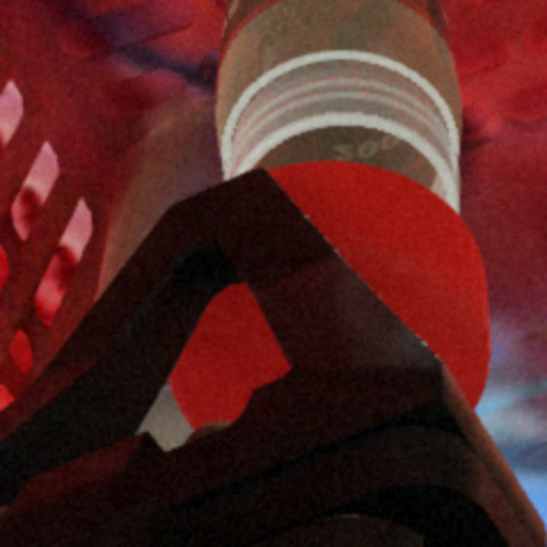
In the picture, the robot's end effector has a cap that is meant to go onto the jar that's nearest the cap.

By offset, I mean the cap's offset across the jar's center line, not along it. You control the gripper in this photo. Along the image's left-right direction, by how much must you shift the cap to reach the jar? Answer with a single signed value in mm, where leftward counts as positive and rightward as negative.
-2.3 mm
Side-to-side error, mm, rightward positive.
-2.3 mm
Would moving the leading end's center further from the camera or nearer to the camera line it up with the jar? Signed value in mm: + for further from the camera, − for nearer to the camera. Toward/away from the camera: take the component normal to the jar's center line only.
0.3
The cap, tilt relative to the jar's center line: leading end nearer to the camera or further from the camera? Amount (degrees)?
0 degrees
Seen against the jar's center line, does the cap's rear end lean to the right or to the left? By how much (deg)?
1 degree left
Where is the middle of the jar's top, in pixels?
(343, 214)
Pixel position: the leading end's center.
(329, 289)
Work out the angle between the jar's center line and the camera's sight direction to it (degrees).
36
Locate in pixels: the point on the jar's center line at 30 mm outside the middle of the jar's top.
(349, 352)
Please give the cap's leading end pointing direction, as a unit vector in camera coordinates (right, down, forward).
[-0.04, -0.55, 0.84]
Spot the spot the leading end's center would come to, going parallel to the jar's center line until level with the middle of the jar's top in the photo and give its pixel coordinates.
(327, 213)
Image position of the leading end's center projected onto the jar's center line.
(346, 290)
